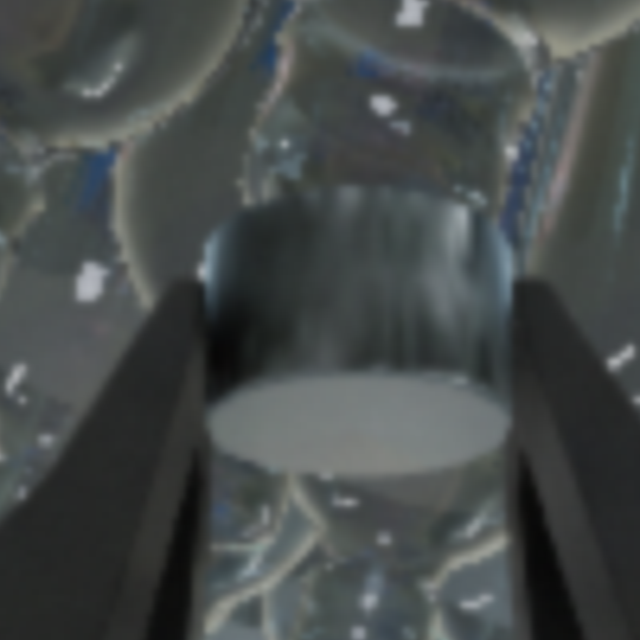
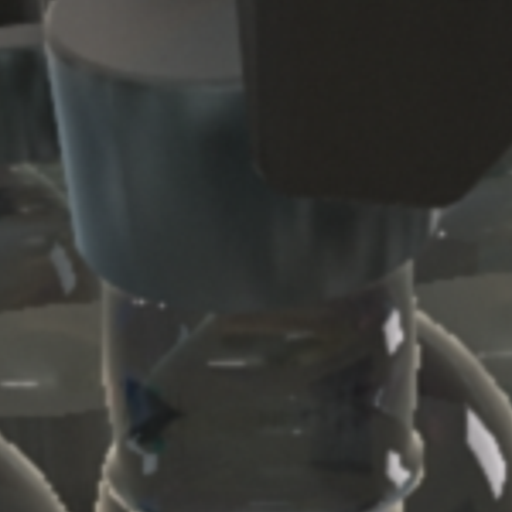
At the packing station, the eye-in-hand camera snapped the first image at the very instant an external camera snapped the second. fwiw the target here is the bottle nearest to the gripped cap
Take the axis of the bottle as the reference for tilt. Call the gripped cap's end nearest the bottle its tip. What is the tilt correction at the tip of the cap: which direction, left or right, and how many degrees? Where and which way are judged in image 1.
Right, 15.3°
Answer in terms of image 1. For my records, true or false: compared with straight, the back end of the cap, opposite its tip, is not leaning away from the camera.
False
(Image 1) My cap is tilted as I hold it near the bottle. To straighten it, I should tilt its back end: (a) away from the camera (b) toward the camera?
b
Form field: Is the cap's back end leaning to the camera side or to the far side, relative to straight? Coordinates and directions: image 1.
The back end leans 4.0° to the far side.
